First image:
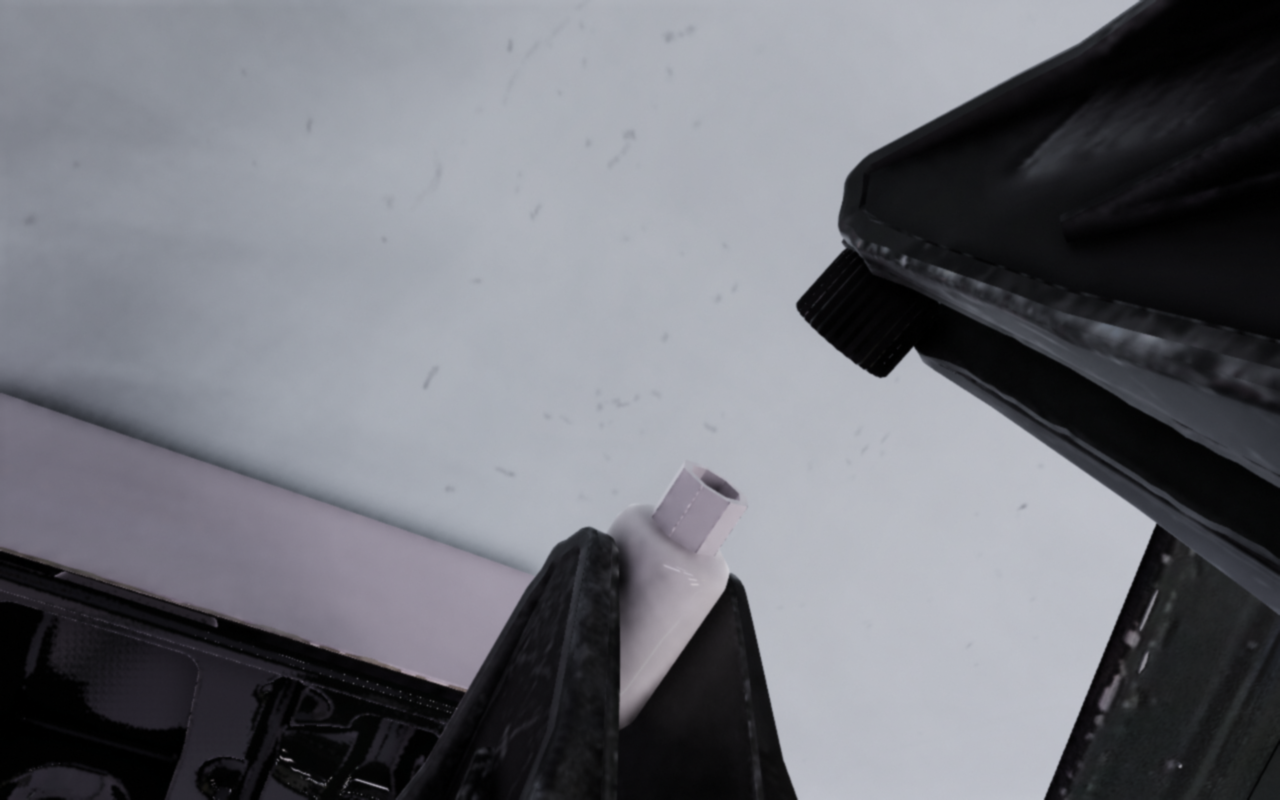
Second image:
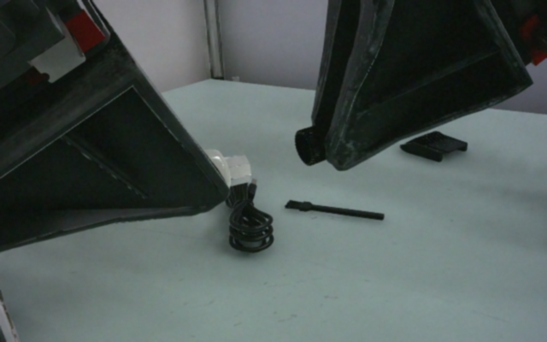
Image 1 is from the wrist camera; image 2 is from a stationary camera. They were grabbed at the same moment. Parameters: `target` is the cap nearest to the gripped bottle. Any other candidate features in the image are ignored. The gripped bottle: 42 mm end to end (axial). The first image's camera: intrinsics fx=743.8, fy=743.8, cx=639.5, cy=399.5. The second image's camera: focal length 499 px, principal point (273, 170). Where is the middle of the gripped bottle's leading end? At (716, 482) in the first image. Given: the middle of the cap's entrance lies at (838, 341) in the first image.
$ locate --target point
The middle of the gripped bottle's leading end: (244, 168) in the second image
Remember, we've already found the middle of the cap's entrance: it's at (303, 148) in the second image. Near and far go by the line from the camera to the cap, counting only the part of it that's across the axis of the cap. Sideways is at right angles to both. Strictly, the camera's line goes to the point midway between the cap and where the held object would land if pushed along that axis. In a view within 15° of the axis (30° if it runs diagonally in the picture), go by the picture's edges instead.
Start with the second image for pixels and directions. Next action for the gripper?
Tilt the gripped bottle's rear end 6° toward the bottom of the picture and 8° away from the viewer, pivoting on its leading end. Then slide it straight in.
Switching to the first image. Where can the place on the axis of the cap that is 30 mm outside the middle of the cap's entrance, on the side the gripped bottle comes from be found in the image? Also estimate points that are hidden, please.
(705, 490)
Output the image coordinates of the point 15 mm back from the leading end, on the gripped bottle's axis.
(664, 560)
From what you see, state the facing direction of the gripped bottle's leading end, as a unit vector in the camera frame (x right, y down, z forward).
[0.51, -0.83, -0.21]
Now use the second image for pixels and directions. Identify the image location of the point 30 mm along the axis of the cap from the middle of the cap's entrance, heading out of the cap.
(239, 170)
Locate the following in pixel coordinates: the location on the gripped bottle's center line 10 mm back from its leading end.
(221, 172)
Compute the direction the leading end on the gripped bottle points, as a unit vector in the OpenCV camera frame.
[0.86, -0.19, 0.47]
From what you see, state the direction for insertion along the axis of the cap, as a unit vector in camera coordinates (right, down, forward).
[0.88, -0.31, 0.35]
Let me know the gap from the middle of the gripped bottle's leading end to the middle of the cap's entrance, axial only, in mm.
27.7 mm
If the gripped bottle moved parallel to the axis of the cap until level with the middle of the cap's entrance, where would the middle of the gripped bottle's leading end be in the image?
(303, 147)
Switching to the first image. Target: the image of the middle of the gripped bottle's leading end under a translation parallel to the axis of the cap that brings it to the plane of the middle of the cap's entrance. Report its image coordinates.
(841, 343)
